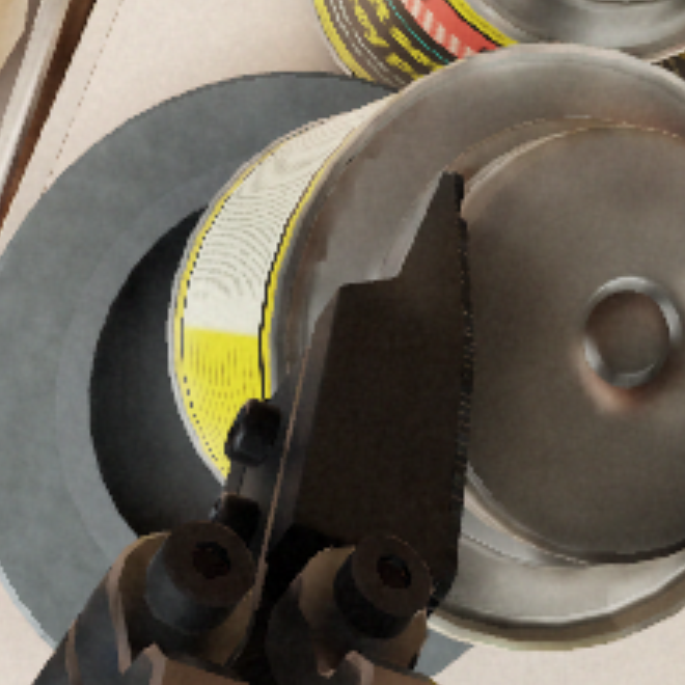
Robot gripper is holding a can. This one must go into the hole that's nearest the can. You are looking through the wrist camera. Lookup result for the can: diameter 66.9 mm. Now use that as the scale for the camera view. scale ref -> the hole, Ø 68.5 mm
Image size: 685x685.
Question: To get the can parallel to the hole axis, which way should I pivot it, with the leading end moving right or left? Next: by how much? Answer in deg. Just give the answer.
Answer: Right, 1°

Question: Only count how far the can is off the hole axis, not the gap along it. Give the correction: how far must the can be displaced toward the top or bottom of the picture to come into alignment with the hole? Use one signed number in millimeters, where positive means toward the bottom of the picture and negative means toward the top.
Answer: +9.6 mm

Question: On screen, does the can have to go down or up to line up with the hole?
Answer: Down

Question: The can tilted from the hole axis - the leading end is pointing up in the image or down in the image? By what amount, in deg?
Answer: Up, 2°

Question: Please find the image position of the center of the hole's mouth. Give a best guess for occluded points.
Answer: [301, 382]

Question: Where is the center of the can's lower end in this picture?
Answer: [383, 321]

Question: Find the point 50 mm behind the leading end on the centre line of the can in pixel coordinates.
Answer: [483, 328]

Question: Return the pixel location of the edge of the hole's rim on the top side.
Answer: [312, 178]

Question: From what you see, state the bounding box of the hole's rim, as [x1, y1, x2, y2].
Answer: [89, 180, 492, 601]

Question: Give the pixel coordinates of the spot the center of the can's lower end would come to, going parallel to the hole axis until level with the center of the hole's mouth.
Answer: [346, 324]
